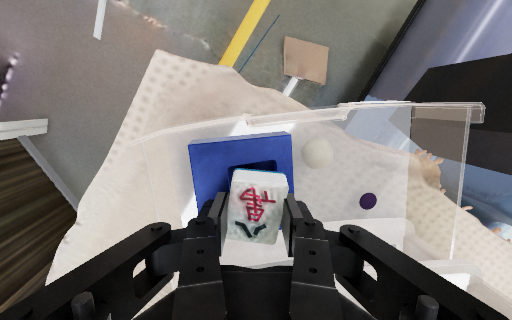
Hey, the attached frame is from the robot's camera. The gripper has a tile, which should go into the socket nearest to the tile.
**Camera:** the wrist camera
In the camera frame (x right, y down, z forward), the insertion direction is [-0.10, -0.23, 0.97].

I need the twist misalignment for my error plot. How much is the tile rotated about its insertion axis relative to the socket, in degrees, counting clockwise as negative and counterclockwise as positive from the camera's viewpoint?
-13°

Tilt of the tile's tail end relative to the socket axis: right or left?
left

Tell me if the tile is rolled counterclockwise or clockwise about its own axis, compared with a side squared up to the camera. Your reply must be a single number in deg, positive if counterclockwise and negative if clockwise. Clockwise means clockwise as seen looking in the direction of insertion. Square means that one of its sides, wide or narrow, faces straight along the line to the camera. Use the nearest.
-9

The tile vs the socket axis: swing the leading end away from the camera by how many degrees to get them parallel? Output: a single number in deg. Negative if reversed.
+7
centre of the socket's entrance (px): (254, 192)
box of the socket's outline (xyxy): [226, 159, 280, 224]
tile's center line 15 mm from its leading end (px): (255, 210)
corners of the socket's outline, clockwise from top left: (226, 164), (276, 159), (280, 218), (233, 224)
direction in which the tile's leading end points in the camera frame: [0.00, -0.37, 0.93]
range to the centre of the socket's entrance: 17.5 cm
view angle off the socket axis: 21°
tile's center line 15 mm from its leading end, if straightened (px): (257, 207)
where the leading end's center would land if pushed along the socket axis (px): (253, 193)
